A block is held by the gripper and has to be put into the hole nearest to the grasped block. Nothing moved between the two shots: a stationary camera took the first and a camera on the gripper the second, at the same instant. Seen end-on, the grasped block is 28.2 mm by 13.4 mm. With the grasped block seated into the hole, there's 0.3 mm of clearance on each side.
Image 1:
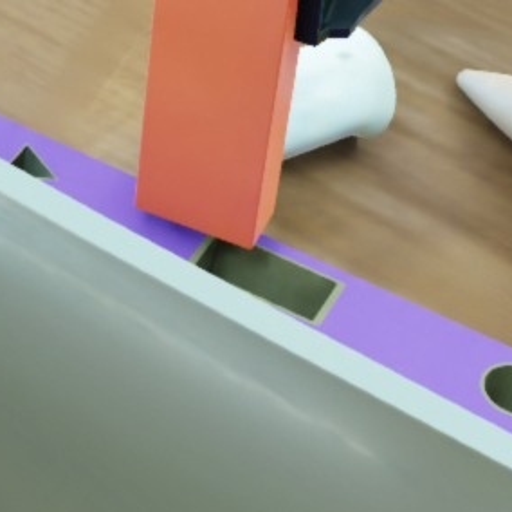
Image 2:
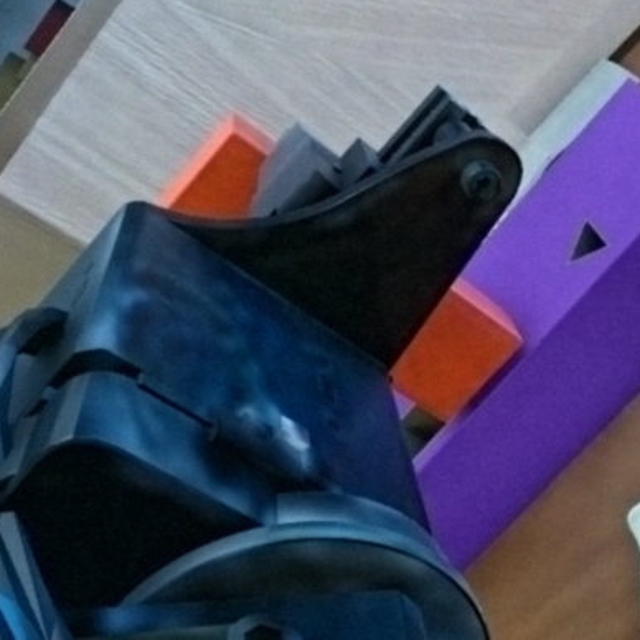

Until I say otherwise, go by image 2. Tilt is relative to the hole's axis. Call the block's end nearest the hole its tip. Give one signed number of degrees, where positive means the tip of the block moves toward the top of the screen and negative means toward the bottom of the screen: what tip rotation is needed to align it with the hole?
5
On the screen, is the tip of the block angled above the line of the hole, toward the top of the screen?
No
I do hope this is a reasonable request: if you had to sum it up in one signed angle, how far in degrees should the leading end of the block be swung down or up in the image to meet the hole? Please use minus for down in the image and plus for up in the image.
+5°
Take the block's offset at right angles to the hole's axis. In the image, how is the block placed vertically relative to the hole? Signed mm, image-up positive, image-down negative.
+13.8 mm
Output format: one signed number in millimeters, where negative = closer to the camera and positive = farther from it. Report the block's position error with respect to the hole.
-14.3
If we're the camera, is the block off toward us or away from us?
toward us
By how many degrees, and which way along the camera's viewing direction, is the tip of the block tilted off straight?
2° toward the camera
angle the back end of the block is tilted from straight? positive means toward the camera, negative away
-2°
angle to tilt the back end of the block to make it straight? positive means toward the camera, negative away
+2°
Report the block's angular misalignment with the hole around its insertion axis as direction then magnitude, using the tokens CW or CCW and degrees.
CCW 3
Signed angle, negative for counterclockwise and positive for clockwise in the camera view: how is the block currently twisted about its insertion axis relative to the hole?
-3°
